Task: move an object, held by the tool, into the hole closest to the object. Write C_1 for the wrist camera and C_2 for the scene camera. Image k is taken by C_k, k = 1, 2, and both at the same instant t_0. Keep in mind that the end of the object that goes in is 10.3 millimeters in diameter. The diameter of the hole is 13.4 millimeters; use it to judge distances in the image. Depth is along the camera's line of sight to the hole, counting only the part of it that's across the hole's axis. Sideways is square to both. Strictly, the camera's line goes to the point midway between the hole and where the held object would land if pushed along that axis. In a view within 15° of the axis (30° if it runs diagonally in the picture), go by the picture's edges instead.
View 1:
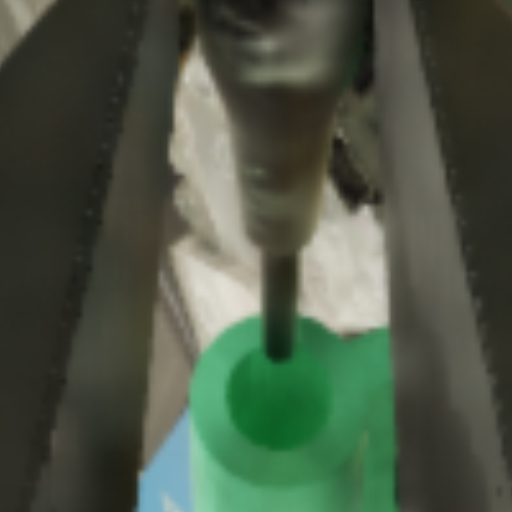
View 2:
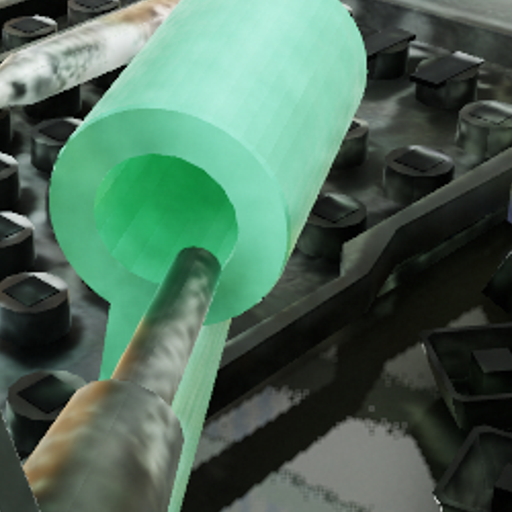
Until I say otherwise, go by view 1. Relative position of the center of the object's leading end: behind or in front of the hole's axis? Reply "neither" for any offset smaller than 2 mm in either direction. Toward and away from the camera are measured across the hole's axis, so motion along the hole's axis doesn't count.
behind
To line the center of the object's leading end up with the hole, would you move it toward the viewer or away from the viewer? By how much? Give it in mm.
4.5 mm toward
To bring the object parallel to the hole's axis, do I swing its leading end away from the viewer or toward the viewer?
away
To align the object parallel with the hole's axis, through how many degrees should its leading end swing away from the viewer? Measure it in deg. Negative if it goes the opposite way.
3
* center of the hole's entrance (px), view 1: [279, 394]
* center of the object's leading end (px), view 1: [279, 345]
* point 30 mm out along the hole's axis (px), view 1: [282, 240]
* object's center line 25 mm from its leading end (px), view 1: [280, 208]
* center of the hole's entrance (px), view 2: [164, 221]
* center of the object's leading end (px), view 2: [196, 268]
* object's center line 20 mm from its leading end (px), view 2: [135, 405]
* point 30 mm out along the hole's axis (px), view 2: [42, 419]
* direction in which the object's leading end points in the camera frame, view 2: [0.32, -0.49, 0.81]
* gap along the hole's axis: 2.9 mm
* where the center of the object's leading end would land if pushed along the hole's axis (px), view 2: [205, 251]
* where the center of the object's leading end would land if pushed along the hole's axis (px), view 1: [279, 359]
